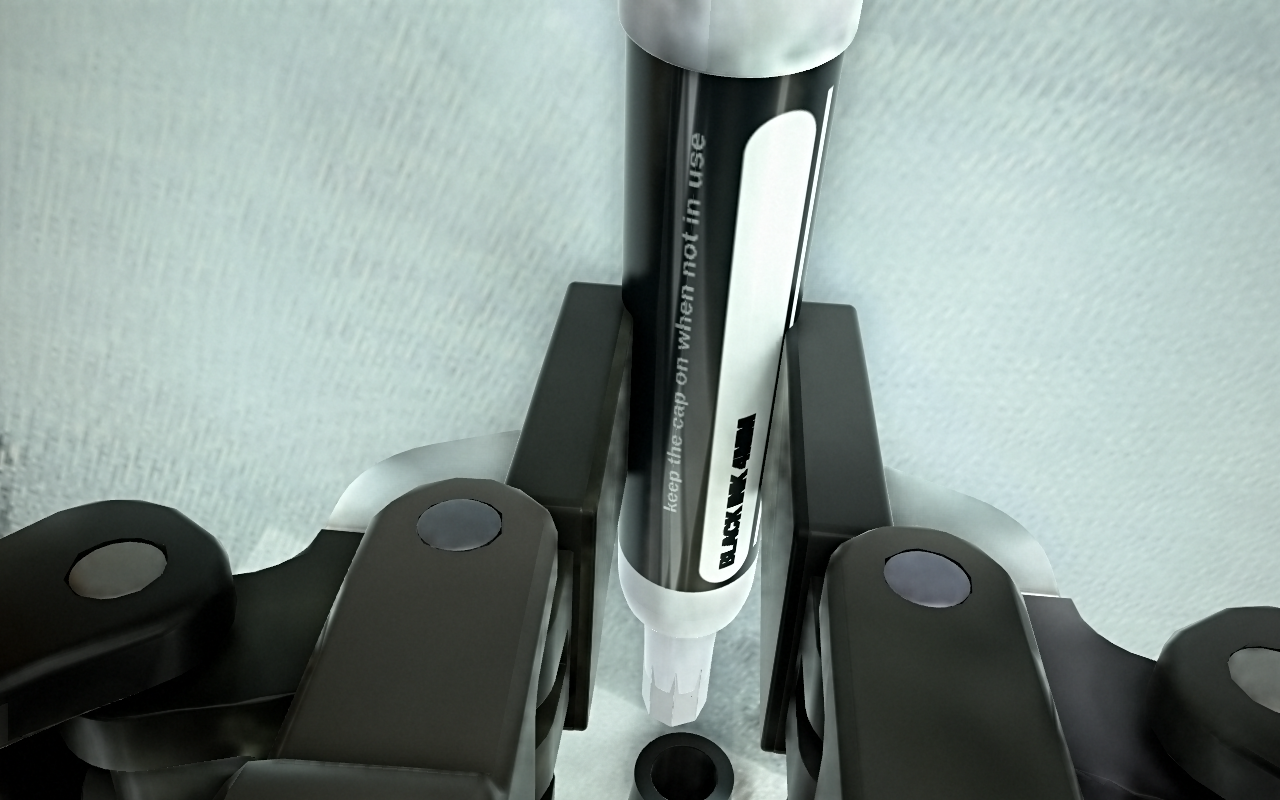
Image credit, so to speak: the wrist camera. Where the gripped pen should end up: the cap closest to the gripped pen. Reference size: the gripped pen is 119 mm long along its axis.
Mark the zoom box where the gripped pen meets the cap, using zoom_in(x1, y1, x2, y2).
zoom_in(460, 390, 870, 800)
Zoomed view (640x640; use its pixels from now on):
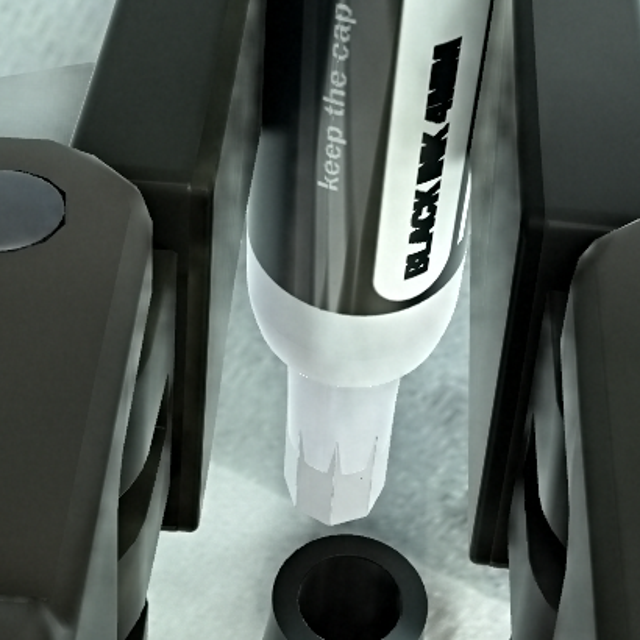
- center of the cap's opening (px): [350, 599]
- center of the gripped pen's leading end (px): [334, 479]
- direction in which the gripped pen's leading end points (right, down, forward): [-0.02, 0.69, 0.72]
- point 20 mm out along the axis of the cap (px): [366, 468]
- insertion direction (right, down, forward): [-0.05, 0.80, 0.60]
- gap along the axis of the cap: 19.2 mm
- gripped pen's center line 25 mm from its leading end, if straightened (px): [354, 285]
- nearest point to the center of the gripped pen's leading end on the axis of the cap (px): [365, 474]
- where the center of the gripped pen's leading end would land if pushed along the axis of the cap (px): [320, 605]

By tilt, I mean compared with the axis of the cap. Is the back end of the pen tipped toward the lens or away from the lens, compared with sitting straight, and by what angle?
Toward the lens, 9.1°

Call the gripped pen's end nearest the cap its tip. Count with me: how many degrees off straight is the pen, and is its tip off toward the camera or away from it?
9.1 degrees, away from the camera.

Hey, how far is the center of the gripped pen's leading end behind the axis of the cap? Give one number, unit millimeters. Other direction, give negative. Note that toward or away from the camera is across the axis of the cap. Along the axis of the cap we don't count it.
-1.1

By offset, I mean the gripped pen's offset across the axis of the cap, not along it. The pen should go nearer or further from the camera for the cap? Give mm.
Further, 1.1 mm.
